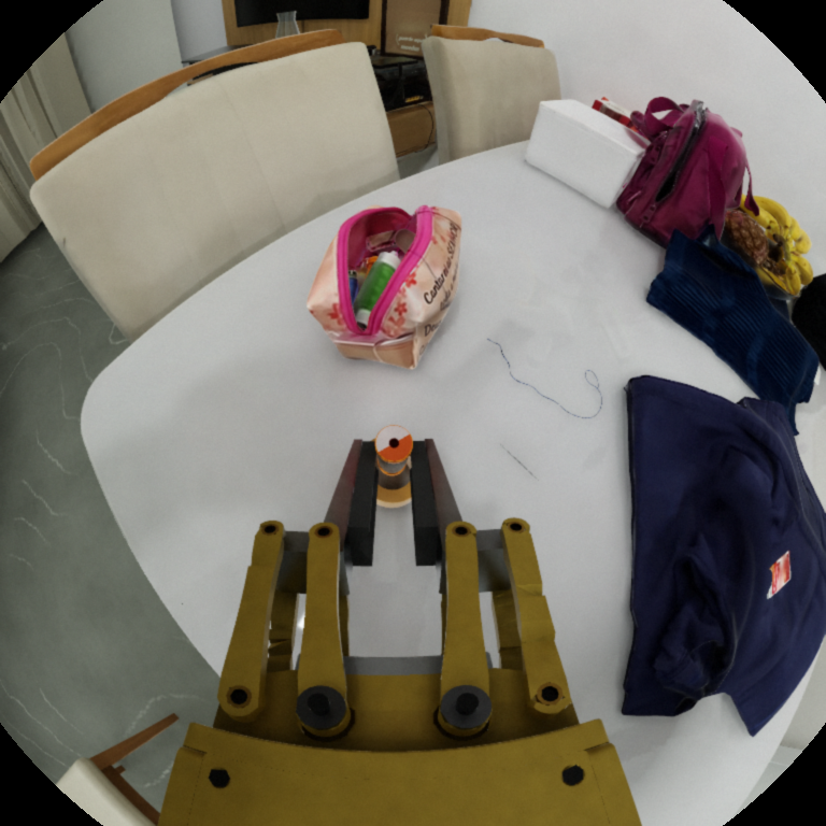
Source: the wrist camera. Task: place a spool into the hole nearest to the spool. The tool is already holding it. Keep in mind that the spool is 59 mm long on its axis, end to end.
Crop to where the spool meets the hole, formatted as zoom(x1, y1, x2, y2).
zoom(320, 410, 430, 520)
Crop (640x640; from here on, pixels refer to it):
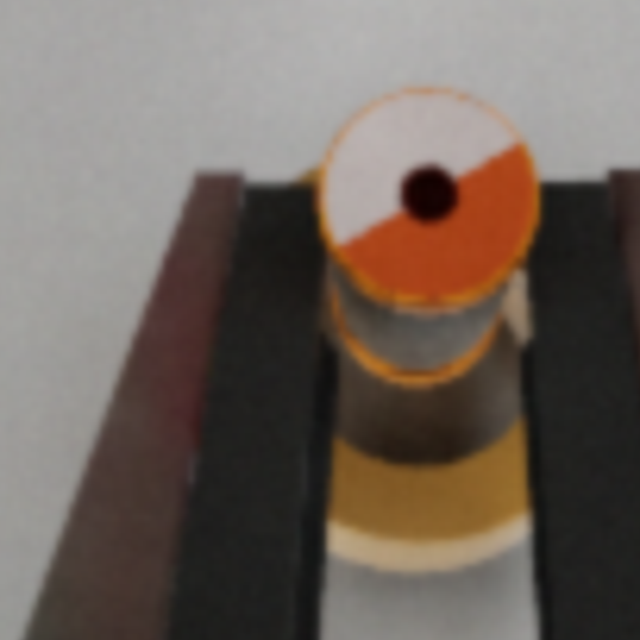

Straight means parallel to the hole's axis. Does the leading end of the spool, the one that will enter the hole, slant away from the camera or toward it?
away

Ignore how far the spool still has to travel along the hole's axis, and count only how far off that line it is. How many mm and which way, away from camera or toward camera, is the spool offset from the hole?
2.7 mm away from the camera.

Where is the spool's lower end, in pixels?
(417, 303)

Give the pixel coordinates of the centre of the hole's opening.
(415, 338)

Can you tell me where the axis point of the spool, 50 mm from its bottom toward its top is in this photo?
(427, 214)

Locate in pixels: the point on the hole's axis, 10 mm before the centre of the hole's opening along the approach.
(418, 313)

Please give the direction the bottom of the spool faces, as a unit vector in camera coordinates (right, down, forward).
[-0.07, 0.28, 0.96]

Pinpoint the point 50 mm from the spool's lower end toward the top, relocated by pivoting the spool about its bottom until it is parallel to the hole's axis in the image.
(435, 140)

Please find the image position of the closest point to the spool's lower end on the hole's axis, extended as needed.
(416, 327)

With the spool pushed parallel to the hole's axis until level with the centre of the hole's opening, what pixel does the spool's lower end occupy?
(416, 314)
